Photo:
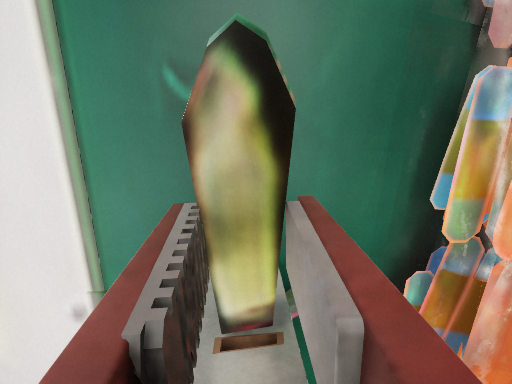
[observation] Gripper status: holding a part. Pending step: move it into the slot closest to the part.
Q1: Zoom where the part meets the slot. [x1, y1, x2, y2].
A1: [90, 74, 400, 384]
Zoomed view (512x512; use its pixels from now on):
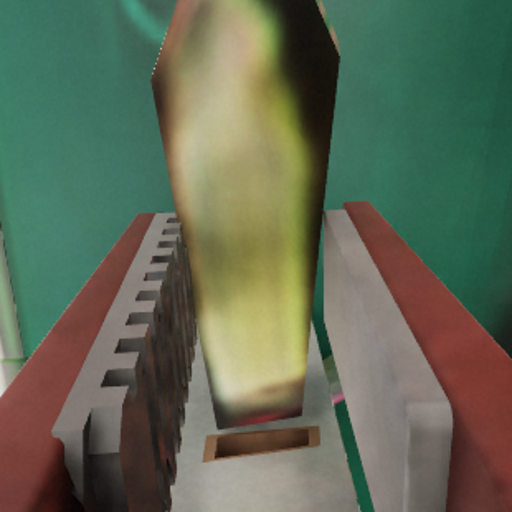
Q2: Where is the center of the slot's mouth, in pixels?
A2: [262, 443]
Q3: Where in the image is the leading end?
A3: [260, 415]
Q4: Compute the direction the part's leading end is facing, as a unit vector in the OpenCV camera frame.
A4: [0.01, 0.74, 0.67]
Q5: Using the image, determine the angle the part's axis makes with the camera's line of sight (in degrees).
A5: 25
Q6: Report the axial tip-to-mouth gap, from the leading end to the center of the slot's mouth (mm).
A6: 4
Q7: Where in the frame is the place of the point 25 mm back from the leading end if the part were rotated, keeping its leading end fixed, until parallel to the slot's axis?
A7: [254, 314]
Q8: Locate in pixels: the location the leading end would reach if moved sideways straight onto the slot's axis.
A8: [262, 429]
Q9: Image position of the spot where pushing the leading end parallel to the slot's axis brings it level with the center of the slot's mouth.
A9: [260, 429]
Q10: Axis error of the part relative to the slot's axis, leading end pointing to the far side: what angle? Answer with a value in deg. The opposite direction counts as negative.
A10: 21
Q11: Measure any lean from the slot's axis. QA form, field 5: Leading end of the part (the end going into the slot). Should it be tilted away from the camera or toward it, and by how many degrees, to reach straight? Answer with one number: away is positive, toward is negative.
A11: -21°
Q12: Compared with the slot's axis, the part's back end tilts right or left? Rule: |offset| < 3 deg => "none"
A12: none
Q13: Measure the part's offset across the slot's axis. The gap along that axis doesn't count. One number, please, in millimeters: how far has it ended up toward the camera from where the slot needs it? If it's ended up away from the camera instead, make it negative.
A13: -4 mm
